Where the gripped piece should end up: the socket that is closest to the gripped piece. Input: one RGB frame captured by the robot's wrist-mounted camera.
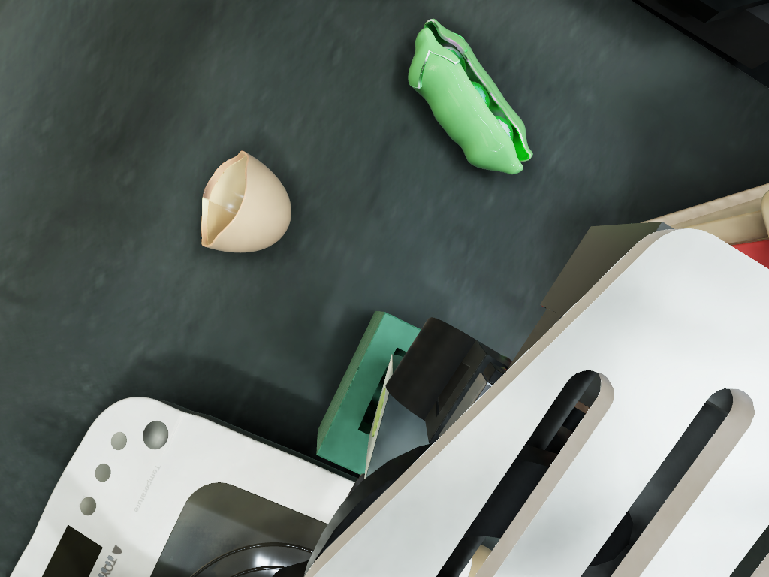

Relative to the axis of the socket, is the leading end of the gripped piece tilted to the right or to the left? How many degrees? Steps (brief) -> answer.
Leading end at (405, 402)
30 mm back along its center line: (407, 431)
If it were straight, that would be at (419, 419)
The difference has a component of 11.4 px to the left
At about 2.79 px/mm, that's 11.4 / 2.79 = 4.1 mm
Its back end leans asin(4.1 / 30) = 8° that way, so its leading end points to the right
=> 8° right
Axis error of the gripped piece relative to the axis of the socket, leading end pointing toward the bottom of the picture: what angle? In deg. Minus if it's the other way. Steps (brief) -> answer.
Leading end at (405, 402)
30 mm back along its center line: (407, 431)
If it were straight, that would be at (419, 419)
The difference has a component of 12.3 px toward the bottom of the picture
At about 2.87 px/mm, that's 12.3 / 2.87 = 4.3 mm
Its back end leans asin(4.3 / 30) = 8° that way, so its leading end points toward the top of the picture
=> -8
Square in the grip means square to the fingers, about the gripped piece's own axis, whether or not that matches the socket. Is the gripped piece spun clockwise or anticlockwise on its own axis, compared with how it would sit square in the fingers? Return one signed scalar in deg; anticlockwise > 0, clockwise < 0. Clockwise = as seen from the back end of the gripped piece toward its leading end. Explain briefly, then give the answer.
Across its leading end, its midline runs from (380, 395) to (430, 409)
Square in the fingers, that would run from (383, 389) to (427, 415)
So it's rolled about 16° anticlockwise
=> 16
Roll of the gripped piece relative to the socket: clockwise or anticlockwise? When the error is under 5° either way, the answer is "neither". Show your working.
Across its leading end, its midline runs from (380, 395) to (430, 409)
Matched to the socket, that would run from (382, 391) to (428, 413)
So it's rolled about 11° anticlockwise
=> Anticlockwise
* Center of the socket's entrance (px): (400, 399)
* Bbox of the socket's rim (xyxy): [357, 346, 443, 451]
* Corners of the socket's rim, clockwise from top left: (396, 346), (443, 369), (405, 451), (357, 429)
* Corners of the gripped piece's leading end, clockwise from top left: (392, 353), (442, 366), (418, 450), (368, 437)
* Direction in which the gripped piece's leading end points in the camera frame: [0.01, -0.11, 0.99]
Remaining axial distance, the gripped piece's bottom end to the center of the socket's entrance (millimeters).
Hard to tell when looking along the axis: probably 0 to 19 mm. A side view would help.
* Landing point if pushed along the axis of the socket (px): (401, 397)
